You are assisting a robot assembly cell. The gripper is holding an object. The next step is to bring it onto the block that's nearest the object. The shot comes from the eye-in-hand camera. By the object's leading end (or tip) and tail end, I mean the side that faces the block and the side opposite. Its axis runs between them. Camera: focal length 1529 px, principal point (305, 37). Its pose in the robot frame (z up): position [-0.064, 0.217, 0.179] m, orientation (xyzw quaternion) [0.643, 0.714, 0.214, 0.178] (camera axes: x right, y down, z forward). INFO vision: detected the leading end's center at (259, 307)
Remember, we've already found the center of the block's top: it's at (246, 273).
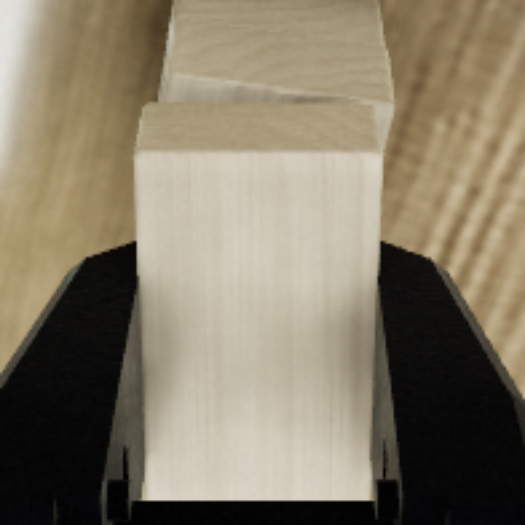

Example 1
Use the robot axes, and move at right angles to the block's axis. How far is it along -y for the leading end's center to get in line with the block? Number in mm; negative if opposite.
+1.7
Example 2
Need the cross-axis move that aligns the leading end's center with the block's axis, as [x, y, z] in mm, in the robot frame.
[-0.1, -1.7, 0.0]
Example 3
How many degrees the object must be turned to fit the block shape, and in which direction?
9° clockwise
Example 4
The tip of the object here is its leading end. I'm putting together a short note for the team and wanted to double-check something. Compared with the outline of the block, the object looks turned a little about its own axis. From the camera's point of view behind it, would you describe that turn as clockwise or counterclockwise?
Counterclockwise
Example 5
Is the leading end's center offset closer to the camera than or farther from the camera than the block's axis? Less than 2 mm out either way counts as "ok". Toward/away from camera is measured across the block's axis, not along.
ok
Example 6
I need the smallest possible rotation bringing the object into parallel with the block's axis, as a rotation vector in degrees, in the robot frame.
[-1, 9, 0]
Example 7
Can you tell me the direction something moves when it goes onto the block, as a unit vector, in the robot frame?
[0.00, 0.00, -1.00]
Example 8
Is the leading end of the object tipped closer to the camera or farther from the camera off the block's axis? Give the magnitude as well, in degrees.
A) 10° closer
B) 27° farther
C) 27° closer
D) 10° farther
D
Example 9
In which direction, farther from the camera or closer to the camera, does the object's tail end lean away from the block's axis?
Closer
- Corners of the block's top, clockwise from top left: (166, 73), (400, 104), (314, 441), (112, 419)
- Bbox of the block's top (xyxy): [112, 73, 400, 441]
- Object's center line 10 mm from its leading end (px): (258, 353)
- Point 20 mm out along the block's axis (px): (244, 385)
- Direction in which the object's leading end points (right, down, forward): [-0.01, -0.39, 0.92]
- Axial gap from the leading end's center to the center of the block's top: 6.3 mm
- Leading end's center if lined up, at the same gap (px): (246, 306)
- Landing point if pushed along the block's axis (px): (259, 274)
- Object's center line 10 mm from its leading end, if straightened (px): (259, 364)
